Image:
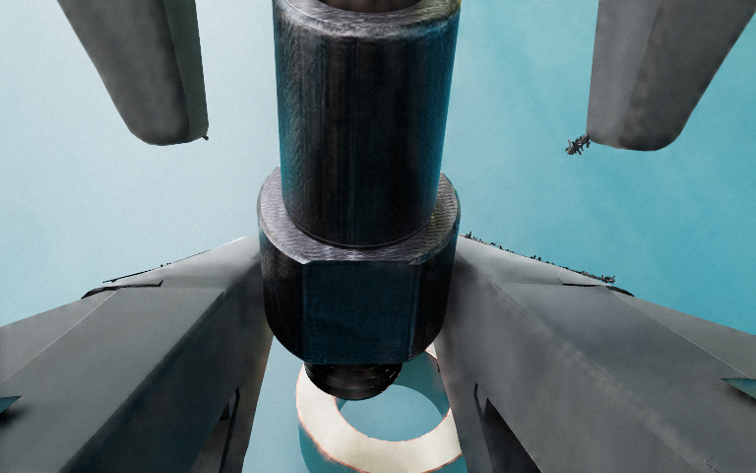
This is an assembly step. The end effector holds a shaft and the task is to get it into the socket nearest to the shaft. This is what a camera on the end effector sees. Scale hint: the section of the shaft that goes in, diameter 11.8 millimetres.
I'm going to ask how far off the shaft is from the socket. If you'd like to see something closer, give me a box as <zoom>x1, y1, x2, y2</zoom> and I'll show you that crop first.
<zoom>140, 23, 590, 473</zoom>
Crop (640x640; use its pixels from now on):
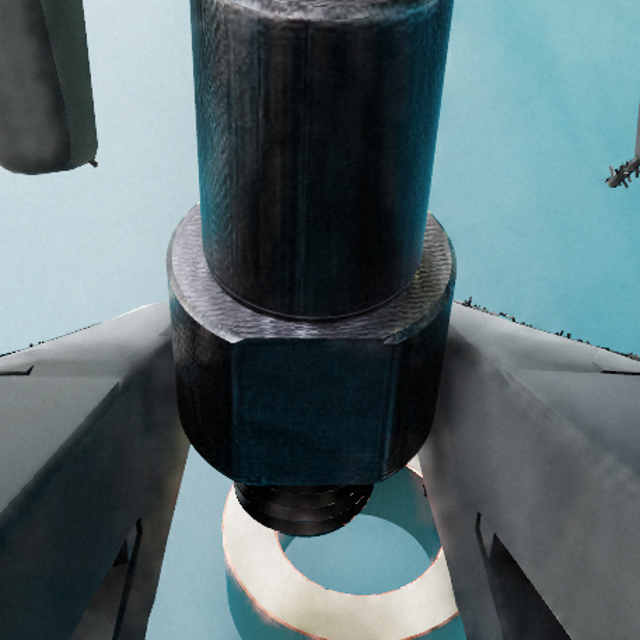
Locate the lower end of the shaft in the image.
[300, 487]
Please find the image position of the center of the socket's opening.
[360, 519]
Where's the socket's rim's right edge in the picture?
[445, 523]
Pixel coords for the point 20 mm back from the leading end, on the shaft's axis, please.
[306, 319]
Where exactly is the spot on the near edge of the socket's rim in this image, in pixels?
[359, 595]
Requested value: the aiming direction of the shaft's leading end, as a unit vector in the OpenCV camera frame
[-0.05, 0.73, 0.68]
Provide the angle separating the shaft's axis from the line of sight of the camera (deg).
37
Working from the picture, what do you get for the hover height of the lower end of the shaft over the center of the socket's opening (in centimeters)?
0.69
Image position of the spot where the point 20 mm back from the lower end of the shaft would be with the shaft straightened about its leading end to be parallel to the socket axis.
[301, 322]
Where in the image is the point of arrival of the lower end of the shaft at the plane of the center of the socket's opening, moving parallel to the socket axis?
[300, 533]
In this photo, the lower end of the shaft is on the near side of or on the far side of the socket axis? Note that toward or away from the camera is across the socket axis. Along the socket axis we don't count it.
near side
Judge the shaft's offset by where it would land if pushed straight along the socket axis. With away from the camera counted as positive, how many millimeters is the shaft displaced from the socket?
-1.7 mm
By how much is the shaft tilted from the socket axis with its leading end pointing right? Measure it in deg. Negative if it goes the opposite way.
-1
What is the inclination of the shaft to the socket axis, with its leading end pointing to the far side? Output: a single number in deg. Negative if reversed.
-1
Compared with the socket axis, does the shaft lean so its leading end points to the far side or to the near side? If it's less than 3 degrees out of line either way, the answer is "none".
none
